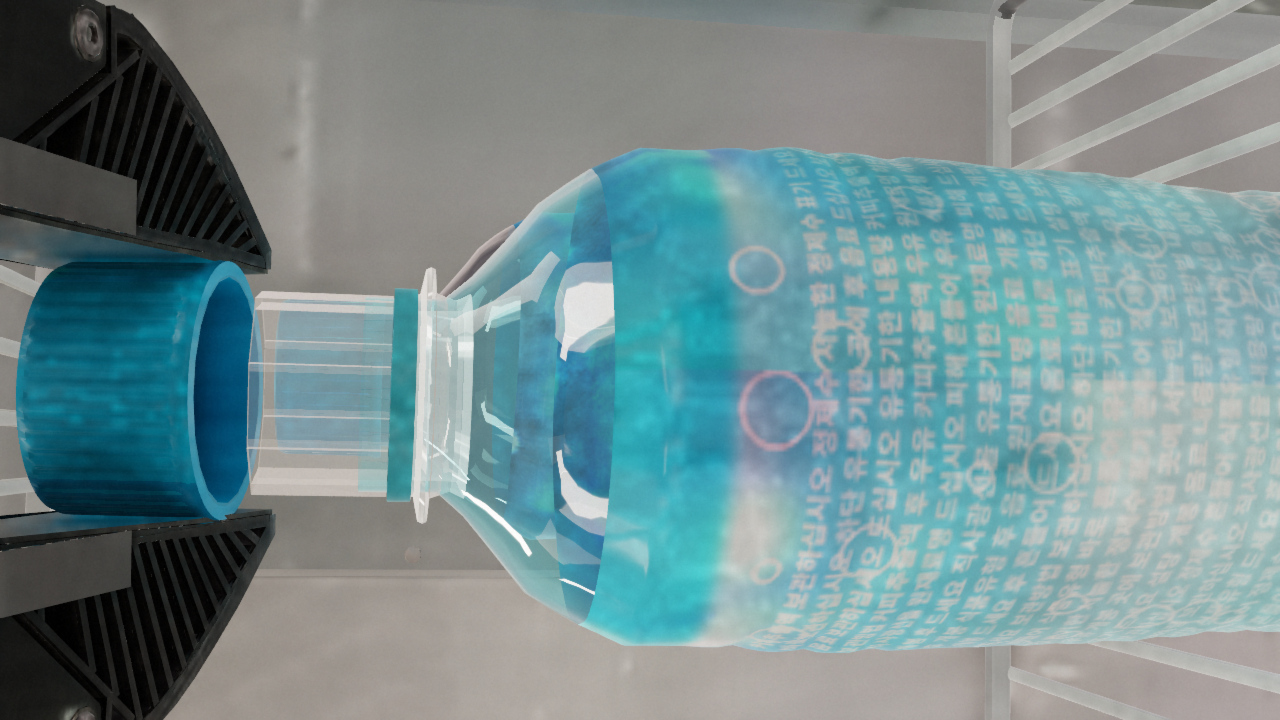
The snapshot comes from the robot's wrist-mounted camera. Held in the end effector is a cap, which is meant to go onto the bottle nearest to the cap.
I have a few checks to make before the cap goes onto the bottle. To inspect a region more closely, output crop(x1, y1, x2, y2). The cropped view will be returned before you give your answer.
crop(0, 170, 430, 600)
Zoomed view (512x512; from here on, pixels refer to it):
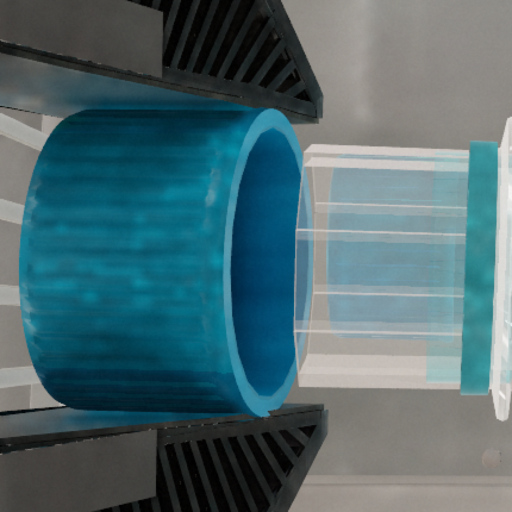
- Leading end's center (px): (273, 262)
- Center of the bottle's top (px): (305, 263)
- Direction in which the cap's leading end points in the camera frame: [1.00, 0.01, 0.00]
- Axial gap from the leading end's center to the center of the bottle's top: 2.8 mm
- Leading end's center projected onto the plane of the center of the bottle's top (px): (302, 263)
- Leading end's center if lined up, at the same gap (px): (277, 262)
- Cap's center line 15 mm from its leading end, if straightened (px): (120, 259)

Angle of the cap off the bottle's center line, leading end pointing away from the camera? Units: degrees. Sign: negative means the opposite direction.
-10

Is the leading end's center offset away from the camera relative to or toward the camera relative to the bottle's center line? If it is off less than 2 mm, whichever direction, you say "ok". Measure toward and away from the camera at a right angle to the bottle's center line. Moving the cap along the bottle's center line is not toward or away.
Toward

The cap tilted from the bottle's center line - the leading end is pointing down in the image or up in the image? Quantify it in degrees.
1 degree up

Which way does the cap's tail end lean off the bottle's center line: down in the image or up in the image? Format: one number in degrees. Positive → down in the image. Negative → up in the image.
1
